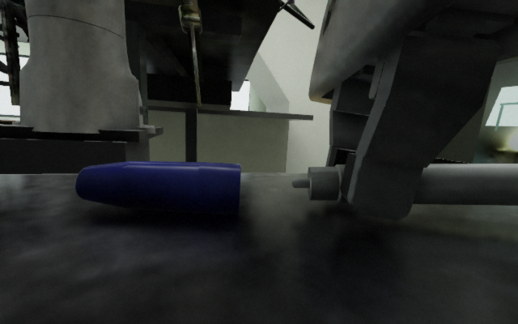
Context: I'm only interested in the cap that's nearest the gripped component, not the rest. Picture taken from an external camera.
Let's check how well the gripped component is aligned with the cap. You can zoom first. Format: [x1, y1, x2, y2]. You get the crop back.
[200, 140, 350, 290]
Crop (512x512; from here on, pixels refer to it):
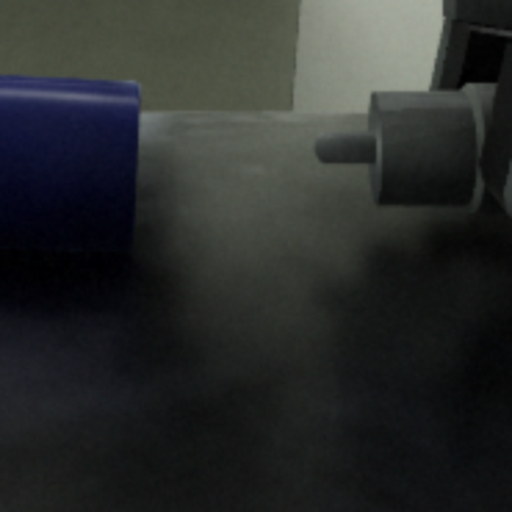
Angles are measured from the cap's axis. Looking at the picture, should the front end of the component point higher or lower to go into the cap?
higher
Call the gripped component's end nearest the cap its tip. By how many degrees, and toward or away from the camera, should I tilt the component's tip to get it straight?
11 degrees, toward the camera.
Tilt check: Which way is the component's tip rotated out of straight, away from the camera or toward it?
The tip is rotated 11° away from the camera.
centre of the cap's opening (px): [137, 165]
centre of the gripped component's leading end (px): [313, 147]
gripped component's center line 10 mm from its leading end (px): [396, 148]
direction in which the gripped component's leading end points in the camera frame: [-0.99, 0.01, 0.10]
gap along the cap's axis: 21.5 mm
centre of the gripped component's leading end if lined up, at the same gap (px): [334, 173]
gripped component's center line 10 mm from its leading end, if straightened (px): [392, 151]
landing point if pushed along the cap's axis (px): [138, 140]
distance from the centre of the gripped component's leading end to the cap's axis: 10.4 mm
